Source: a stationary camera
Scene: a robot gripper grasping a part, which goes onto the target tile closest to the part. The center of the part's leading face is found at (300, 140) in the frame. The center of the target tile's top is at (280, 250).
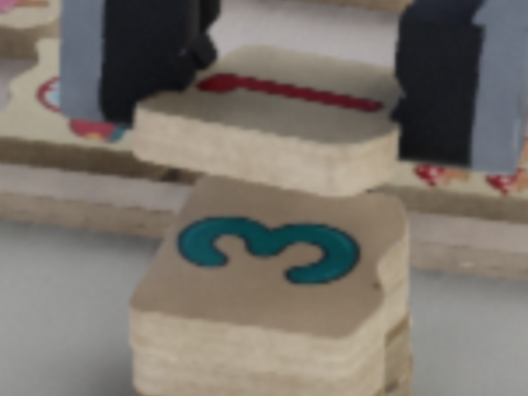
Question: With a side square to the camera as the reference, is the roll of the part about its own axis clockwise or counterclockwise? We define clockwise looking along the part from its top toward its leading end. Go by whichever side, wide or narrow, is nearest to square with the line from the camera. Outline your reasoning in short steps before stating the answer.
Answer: Across its leading end, its midline runs from (188, 120) to (414, 162)
Square to the camera, that would run from (178, 130) to (420, 150)
So it's rolled about 19° clockwise
Answer: Clockwise
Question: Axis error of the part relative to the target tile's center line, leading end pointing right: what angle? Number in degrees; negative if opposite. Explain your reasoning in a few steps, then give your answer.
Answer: Leading end at (300, 140)
10 mm back along its center line: (306, 57)
If it were straight, that would be at (303, 62)
The difference has a component of 3.6 px right
At about 8.75 px/mm, that's 3.6 / 8.75 = 0.4 mm
Its top leans asin(0.4 / 10) = 2° that way, so its leading end points left
Answer: -2
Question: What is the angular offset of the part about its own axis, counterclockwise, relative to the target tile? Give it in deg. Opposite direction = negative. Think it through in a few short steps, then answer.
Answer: Across its leading end, its midline runs from (188, 120) to (414, 162)
Matched to the target tile, that would run from (182, 124) to (419, 156)
So it's rolled about 9° clockwise
Answer: -9
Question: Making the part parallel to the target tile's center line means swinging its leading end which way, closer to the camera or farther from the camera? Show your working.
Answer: If it were straight, the part would be seen about 64° from end-on
It's seen about 73° from end-on
Its top leans 73 - 64 = 9° farther from the camera, so its leading end points closer to the camera
Answer: Farther
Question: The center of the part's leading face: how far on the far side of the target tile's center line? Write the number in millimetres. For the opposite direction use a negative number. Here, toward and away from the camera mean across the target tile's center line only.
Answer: 1.4
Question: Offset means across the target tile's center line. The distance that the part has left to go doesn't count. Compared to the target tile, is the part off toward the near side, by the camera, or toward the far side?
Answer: Toward the far side, 1.4 mm.
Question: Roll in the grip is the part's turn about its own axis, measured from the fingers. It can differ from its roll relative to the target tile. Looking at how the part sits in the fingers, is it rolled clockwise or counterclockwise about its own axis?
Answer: Clockwise
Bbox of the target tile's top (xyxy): [128, 172, 409, 335]
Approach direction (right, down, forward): [-0.07, 0.88, 0.48]
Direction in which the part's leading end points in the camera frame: [-0.10, 0.94, 0.32]
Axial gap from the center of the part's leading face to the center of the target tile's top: 13.9 mm
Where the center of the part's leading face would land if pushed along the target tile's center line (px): (296, 245)
